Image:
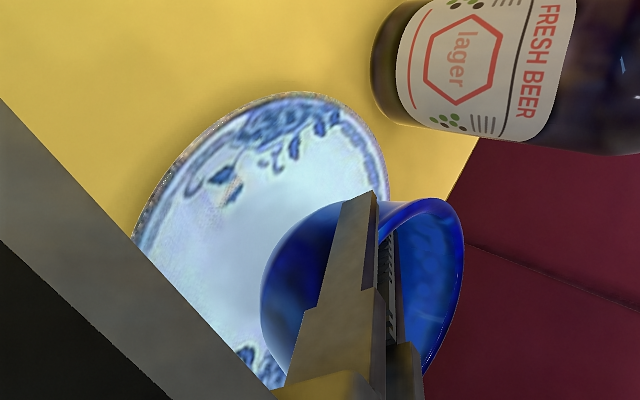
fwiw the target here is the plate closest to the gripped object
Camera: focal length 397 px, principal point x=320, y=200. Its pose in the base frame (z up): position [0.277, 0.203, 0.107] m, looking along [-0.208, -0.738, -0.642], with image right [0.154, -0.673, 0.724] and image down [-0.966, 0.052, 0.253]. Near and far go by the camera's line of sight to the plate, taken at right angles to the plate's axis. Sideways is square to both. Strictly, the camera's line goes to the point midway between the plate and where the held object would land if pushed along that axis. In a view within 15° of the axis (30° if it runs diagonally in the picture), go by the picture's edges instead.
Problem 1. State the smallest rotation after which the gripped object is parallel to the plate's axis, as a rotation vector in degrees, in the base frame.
[1, 0, 0]
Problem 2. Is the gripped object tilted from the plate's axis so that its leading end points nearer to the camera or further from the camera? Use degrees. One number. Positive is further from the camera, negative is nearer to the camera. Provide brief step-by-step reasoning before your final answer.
If it were straight, the gripped object would be seen about 53° from end-on
It's seen about 52° from end-on
Its back end leans 53 - 52 = 1° nearer to the camera, so its leading end points further from the camera
So: 1
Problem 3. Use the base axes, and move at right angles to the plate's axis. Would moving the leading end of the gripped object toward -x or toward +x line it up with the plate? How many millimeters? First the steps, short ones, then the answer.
Move toward the bottom of the picture ≈ 1.2 mm, along [-0.88, 0.48, 0.00]
Move further from the camera ≈ -0.9 mm, along [-0.48, -0.88, 0.00]
x: 1.2 × -0.88 + -0.9 × -0.48 = -0.6 mm
So: -x, 0.6 mm
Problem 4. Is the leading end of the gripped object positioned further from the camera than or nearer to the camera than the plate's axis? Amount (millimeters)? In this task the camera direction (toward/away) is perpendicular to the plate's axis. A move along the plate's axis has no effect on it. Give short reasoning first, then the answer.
Leading end at x=309, y=271, plate at x=294, y=265
Gap along the axis ≈ 9.5 mm
Pushed straight in, it lands at x=296, y=263
Its miss has a component of 1.2 px further from the camera
Scale that way ≈ 1.28 px/mm
Offset = 1.2 / 1.28 = 0.9 mm
So: Further, 0.9 mm
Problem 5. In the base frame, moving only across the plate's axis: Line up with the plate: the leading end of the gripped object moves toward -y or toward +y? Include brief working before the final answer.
Move toward the bottom of the picture ≈ 1.2 mm, along [-0.88, 0.48, 0.00]
Move further from the camera ≈ -0.9 mm, along [-0.48, -0.88, 0.00]
y: 1.2 × 0.48 + -0.9 × -0.88 = 1.4 mm
So: +y
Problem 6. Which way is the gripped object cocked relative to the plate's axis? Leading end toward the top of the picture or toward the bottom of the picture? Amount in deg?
Up, 1 degree
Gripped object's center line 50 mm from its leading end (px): x=396, y=317
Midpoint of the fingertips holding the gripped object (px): x=370, y=219
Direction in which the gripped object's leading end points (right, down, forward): [-0.71, -0.26, 0.65]
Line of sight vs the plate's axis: 50 degrees
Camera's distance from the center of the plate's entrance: 20.1 cm
